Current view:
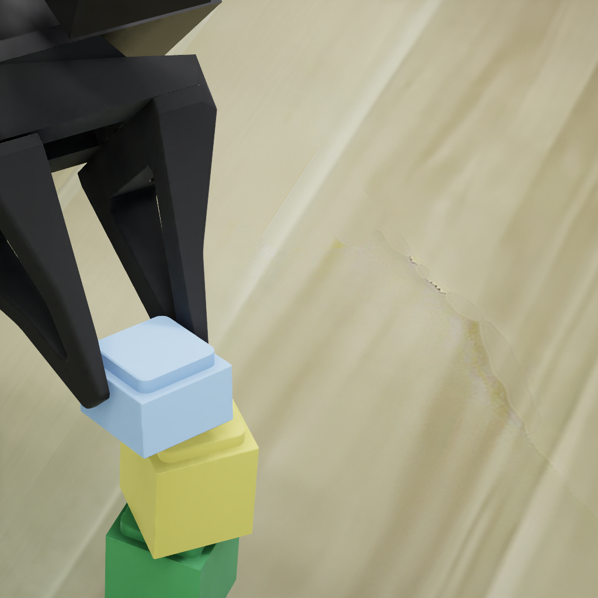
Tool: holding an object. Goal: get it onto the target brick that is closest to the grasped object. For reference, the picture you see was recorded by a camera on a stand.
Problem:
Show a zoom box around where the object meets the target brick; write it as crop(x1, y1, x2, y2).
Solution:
crop(10, 280, 300, 570)
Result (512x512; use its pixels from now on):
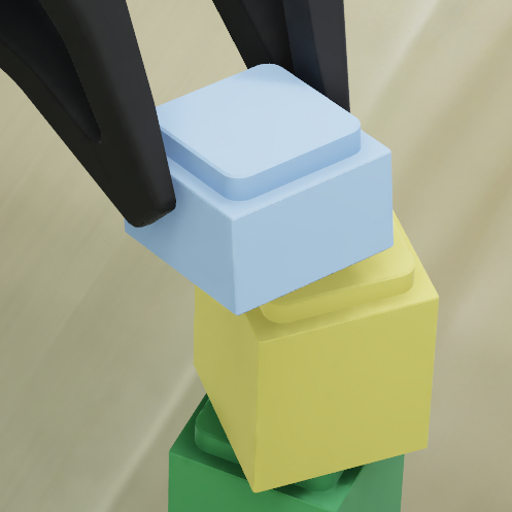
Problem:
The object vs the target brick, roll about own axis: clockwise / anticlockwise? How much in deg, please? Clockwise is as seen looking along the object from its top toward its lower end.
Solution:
Anticlockwise, 16 deg
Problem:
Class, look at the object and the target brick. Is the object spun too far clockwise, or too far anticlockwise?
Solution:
anticlockwise
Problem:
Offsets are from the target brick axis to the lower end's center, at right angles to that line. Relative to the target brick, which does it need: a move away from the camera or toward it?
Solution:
away
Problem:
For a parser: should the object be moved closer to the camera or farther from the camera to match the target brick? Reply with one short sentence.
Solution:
It should be moved farther from the camera.
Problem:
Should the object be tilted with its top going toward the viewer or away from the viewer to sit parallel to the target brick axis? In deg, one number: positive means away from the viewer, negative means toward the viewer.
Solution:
-12
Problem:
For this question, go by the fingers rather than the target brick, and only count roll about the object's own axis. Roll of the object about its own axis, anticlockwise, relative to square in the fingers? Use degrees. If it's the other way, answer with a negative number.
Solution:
6
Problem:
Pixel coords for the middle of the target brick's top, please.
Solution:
[318, 233]
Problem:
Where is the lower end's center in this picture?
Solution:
[259, 241]
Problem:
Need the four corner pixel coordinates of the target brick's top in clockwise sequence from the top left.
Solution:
[215, 197], [364, 162], [422, 270], [269, 308]
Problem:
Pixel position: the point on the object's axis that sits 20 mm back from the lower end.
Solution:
[254, 138]
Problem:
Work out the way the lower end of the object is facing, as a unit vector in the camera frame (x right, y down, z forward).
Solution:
[0.01, 0.86, 0.51]
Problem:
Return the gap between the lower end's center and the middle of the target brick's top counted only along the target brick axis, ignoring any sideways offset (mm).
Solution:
5 mm
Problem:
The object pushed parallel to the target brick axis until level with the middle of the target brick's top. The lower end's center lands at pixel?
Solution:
[258, 264]
